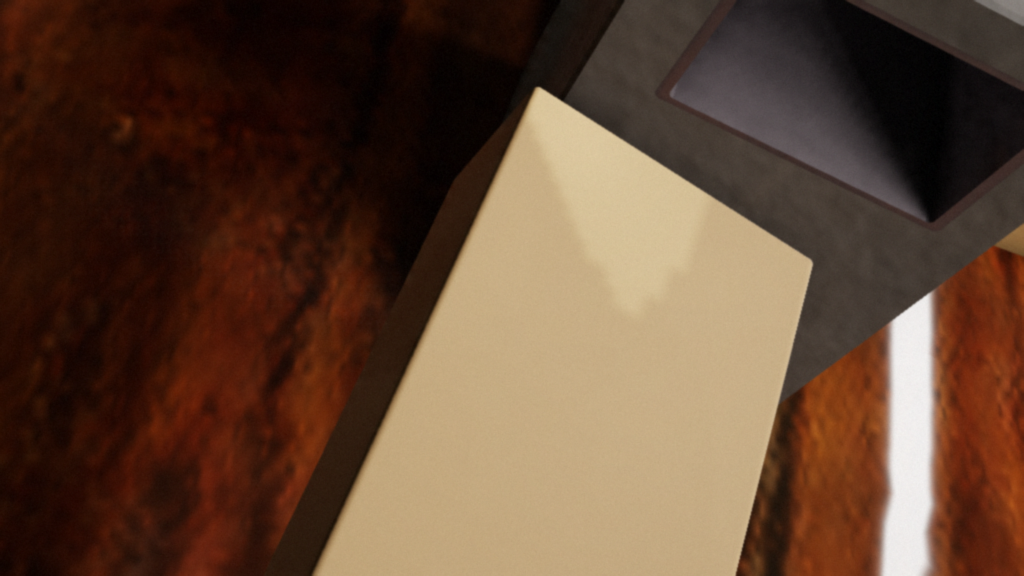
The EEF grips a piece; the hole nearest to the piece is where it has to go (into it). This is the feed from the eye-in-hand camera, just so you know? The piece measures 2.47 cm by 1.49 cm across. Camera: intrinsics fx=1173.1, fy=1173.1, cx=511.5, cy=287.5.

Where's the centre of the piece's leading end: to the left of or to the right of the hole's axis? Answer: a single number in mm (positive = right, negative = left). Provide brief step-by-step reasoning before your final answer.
Leading end at (628, 217), hole at (856, 104)
Gap along the axis ≈ 17.4 mm
Pushed straight in, it lands at (673, 63)
Its miss has a component of 186.7 px left
Scale that way ≈ 12.08 px/mm
Offset = 186.7 / 12.08 = 15.5 mm
Answer: -15.5
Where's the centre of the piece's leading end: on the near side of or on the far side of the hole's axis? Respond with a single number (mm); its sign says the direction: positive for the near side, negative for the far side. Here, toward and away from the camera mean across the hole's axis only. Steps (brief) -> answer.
Leading end at (628, 217), hole at (856, 104)
Gap along the axis ≈ 17.4 mm
Pushed straight in, it lands at (673, 63)
Its miss has a component of 4.6 px to the near side
Scale that way ≈ 8.79 px/mm
Offset = 4.6 / 8.79 = 0.5 mm
Answer: 0.5
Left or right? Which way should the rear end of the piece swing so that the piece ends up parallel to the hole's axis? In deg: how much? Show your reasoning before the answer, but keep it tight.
Leading end at (628, 217)
20 mm back along its center line: (546, 439)
If it were straight, that would be at (561, 441)
The difference has a component of 15.1 px left
At about 14.76 px/mm, that's 15.1 / 14.76 = 1.0 mm
Its rear end leans asin(1.0 / 20) = 3° that way, so its leading end points right
Answer: 3 degrees right
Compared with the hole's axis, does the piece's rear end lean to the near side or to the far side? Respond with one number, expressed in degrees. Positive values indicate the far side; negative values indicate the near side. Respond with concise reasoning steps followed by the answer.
If it were straight, the piece would be seen about 51° from end-on
It's seen about 53° from end-on
Its rear end leans 53 - 51 = 2° to the far side, so its leading end points to the near side
Answer: 2
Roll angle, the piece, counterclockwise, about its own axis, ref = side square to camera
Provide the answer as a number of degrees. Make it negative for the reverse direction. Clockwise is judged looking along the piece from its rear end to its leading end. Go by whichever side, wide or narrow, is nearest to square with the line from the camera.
-19
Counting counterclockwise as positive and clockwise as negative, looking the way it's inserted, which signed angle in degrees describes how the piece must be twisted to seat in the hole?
7°
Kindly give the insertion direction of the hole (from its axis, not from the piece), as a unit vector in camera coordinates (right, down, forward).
[0.28, -0.79, 0.55]
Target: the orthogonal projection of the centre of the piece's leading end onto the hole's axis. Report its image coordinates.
(828, 266)
